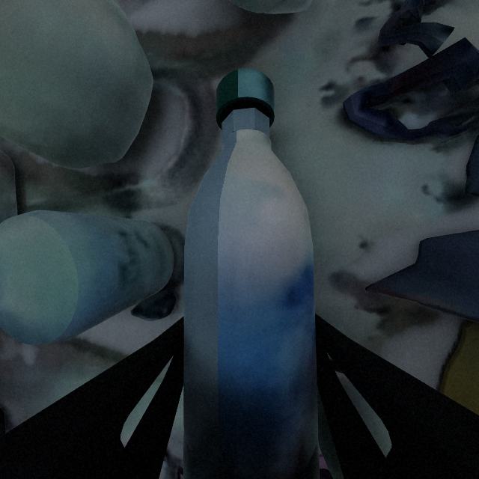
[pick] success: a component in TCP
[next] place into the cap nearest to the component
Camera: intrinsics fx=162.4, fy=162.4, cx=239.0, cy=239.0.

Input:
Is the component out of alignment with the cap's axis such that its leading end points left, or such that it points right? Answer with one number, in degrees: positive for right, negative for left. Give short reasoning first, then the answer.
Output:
Leading end at [245, 127]
50 mm back along its center line: [246, 210]
If it were straight, that would be at [246, 212]
The difference has a component of 0.3 px right
At about 1.68 px/mm, that's 0.3 / 1.68 = 0.2 mm
Its tail end leans asin(0.2 / 50) = 0° that way
Answer: 0
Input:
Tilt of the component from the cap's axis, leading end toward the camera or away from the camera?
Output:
Away
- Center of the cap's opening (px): [245, 120]
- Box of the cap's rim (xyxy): [219, 100, 271, 136]
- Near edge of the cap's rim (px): [244, 99]
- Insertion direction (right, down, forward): [-0.01, -1.00, -0.04]
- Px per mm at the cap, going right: 1.7
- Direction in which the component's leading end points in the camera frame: [-0.01, -1.00, 0.04]
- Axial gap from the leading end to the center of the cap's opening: 3.6 mm
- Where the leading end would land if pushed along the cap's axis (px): [245, 121]
